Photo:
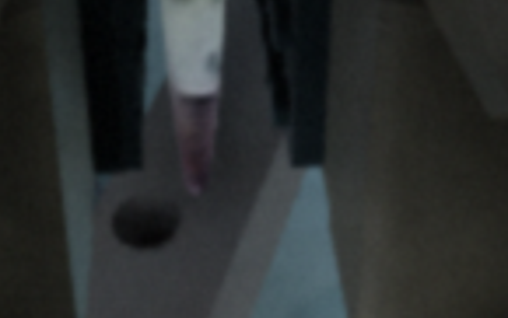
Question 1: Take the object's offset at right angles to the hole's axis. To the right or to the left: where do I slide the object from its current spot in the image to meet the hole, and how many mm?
To the left, 9 mm
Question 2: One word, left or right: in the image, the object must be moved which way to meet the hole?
left
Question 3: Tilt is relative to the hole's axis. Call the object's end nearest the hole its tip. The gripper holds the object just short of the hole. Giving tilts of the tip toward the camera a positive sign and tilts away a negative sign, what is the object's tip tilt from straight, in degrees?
-2°
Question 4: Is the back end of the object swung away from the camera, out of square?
No
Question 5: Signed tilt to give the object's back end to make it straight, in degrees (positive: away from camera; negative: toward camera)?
+2°
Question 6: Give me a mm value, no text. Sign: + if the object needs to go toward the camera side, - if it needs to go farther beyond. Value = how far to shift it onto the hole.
1
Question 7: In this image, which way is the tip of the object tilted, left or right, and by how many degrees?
Left, 6 degrees
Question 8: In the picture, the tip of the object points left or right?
left
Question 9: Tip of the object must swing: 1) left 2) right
2
